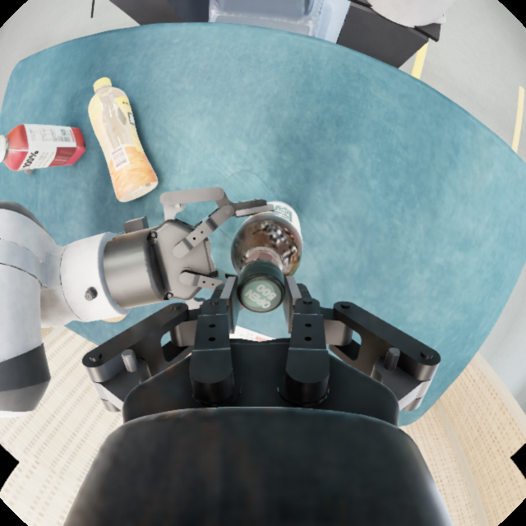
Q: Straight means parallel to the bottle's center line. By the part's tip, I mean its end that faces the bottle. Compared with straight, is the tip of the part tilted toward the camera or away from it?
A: The tip is tilted 7° toward the camera.
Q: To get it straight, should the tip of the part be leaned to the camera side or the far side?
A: Lean it 7° to the far side.
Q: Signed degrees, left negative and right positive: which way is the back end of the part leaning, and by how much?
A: +8°
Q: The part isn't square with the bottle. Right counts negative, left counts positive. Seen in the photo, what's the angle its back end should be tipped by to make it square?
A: 8°
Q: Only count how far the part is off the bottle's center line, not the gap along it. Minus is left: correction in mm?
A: -2.1 mm
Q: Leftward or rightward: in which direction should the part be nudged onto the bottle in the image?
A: Leftward
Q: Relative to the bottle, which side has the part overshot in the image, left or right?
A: Right
